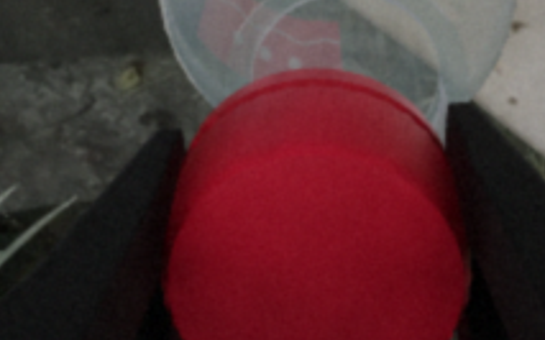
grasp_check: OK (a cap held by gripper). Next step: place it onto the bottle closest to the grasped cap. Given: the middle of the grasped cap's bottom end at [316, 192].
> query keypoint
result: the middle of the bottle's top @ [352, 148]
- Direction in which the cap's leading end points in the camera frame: [0.01, -0.28, 0.96]
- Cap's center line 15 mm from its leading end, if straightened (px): [318, 275]

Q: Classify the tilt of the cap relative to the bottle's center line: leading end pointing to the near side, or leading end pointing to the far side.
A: Far side

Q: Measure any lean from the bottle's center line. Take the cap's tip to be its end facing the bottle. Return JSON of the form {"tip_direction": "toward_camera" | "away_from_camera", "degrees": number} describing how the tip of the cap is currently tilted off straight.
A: {"tip_direction": "away_from_camera", "degrees": 2}
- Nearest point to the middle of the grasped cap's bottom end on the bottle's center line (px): [353, 164]
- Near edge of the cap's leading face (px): [309, 67]
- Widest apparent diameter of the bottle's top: 210 px
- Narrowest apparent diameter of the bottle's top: 184 px
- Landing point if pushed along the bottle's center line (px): [316, 176]

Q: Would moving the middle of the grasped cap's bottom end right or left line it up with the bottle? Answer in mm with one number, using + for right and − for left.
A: +4.5

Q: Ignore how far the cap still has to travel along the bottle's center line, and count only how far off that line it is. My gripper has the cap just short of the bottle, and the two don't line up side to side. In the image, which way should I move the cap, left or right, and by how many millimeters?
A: Right, 4.5 mm

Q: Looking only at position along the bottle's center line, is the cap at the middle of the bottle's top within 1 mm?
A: No

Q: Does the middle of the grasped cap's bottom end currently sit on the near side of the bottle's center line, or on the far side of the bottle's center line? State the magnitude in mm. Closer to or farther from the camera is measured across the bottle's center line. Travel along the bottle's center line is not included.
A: Far side, 3.5 mm

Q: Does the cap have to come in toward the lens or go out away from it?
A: in
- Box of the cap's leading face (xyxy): [180, 66, 452, 308]
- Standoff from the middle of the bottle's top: 3.5 mm
